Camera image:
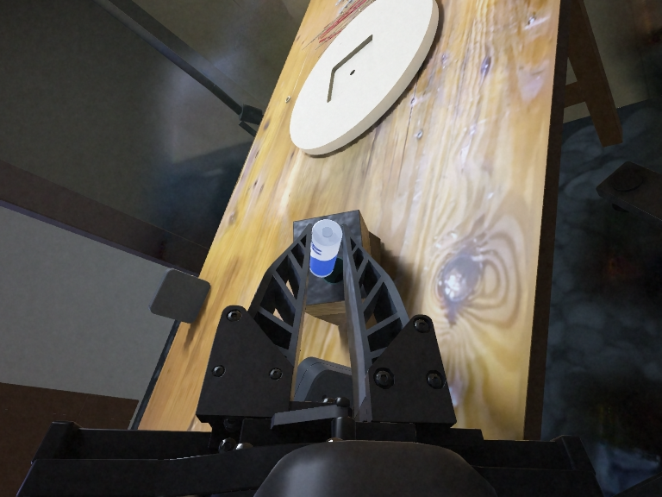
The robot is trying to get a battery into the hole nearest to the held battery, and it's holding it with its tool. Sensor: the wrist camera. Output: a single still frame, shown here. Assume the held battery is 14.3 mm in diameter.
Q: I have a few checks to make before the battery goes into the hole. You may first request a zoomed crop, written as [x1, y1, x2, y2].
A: [270, 210, 390, 330]
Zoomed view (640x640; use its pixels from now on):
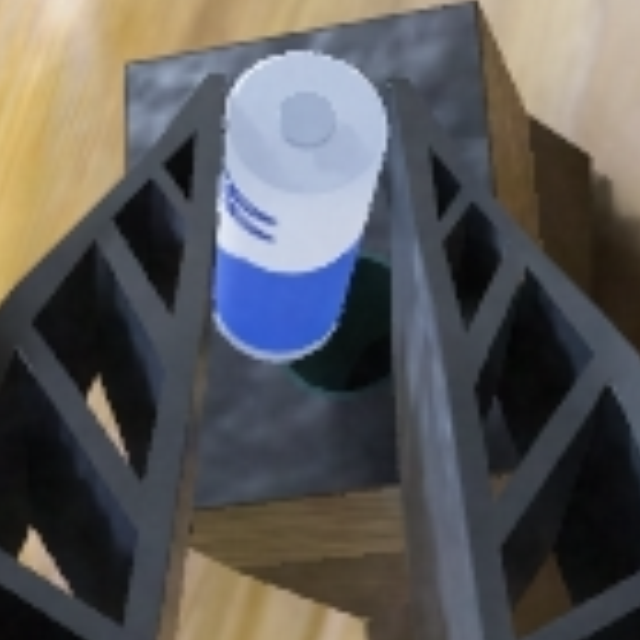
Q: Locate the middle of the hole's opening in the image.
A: (345, 323)
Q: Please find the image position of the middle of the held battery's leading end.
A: (276, 301)
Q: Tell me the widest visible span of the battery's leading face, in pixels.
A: 130
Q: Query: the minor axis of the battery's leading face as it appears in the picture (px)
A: 122
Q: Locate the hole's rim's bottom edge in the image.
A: (345, 392)
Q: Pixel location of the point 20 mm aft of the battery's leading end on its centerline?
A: (286, 239)
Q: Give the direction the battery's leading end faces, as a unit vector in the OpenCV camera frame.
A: [-0.08, 0.36, 0.93]
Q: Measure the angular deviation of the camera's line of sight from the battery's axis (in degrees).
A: 19
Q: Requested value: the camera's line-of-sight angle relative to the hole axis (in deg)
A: 23
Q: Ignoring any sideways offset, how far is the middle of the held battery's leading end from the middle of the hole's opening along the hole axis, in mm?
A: 6 mm
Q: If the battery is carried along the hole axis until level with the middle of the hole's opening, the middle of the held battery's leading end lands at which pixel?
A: (292, 318)
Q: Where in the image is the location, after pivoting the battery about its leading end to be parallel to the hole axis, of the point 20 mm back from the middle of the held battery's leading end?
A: (218, 243)
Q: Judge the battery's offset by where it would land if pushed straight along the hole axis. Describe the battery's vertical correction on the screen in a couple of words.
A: Move it down
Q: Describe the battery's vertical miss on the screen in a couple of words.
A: Too far up
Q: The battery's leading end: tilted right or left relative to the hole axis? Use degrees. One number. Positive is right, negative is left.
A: -20
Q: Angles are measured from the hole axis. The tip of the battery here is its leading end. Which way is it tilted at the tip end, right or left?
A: left
